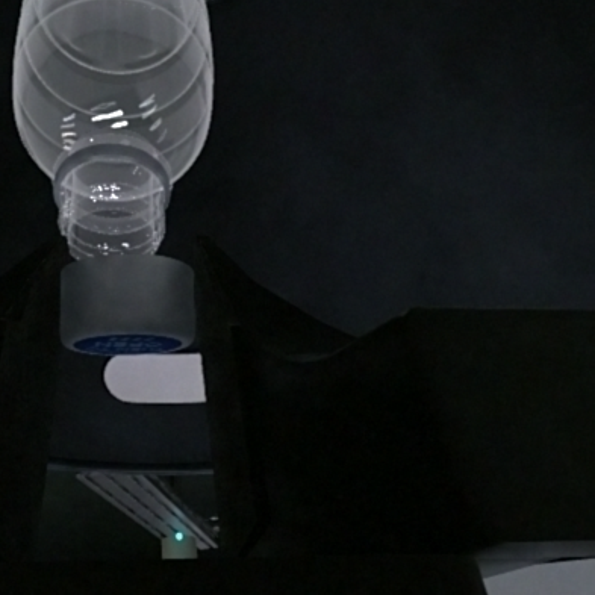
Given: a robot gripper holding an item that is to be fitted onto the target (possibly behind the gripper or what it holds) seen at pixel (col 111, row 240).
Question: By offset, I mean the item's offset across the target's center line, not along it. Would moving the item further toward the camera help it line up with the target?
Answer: No

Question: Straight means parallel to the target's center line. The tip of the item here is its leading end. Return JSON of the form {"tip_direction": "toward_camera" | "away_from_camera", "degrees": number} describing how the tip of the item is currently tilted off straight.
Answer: {"tip_direction": "toward_camera", "degrees": 19.6}

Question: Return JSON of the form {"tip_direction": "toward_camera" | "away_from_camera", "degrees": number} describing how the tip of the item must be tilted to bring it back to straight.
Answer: {"tip_direction": "away_from_camera", "degrees": 19.6}

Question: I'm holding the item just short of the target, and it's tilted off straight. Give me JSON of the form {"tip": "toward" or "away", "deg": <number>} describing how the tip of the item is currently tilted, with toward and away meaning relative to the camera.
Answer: {"tip": "toward", "deg": 19.6}

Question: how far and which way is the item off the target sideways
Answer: 4 mm right

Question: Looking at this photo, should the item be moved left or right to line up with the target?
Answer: It should be moved left.

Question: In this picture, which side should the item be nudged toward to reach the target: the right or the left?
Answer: It should be nudged toward the left.
